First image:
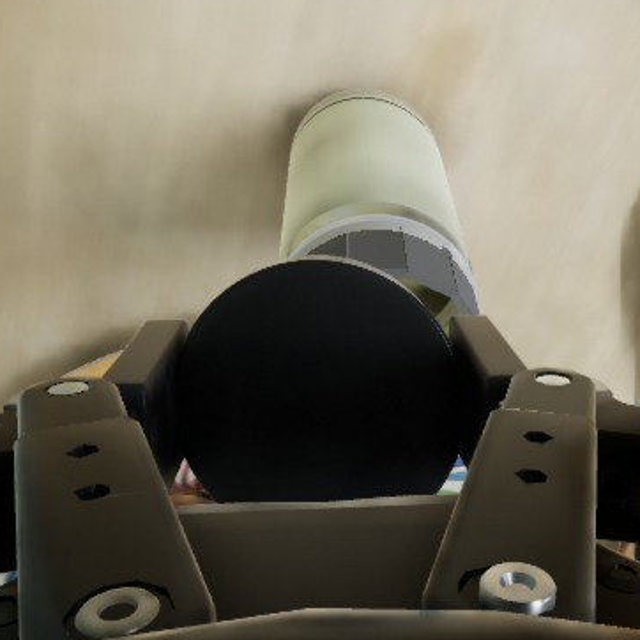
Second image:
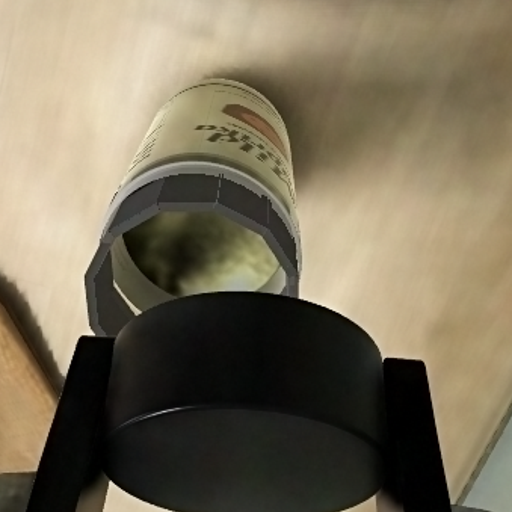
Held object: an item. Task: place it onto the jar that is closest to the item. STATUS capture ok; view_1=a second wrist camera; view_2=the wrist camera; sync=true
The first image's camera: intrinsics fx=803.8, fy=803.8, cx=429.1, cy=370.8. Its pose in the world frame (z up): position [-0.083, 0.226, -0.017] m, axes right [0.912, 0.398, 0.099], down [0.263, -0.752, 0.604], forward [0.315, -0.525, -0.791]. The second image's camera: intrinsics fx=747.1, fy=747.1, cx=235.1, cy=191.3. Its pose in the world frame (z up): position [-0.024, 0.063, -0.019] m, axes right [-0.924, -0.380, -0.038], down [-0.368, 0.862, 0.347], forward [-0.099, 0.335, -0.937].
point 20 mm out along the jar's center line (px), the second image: [181, 356]
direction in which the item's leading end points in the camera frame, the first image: [-0.10, -0.17, 0.98]
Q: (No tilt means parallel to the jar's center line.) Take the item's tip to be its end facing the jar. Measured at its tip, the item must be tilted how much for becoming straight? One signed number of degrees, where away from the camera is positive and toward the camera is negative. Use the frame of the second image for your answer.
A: +27°
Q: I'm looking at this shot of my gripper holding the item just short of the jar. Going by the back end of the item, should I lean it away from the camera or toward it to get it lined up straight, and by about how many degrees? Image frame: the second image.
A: Toward the camera, 27°
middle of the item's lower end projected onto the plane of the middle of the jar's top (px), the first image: [325, 341]
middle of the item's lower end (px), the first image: [324, 387]
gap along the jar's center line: 15.1 mm
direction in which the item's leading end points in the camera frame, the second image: [0.04, -0.74, 0.67]
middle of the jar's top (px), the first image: [382, 359]
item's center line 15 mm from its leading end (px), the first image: [322, 403]
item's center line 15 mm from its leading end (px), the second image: [244, 445]
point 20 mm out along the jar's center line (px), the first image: [387, 421]
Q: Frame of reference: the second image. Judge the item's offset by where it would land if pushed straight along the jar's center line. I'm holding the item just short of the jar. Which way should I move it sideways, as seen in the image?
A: Left.
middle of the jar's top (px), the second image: [191, 301]
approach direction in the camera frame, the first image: [-0.10, -0.60, 0.79]
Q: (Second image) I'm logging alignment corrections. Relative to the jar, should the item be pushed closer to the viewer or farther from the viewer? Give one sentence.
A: It should be pushed closer to the viewer.
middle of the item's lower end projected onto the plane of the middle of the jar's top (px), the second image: [249, 324]
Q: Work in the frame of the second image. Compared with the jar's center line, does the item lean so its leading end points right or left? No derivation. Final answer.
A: left
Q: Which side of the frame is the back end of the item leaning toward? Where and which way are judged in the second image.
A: Right
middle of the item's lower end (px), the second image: [247, 366]
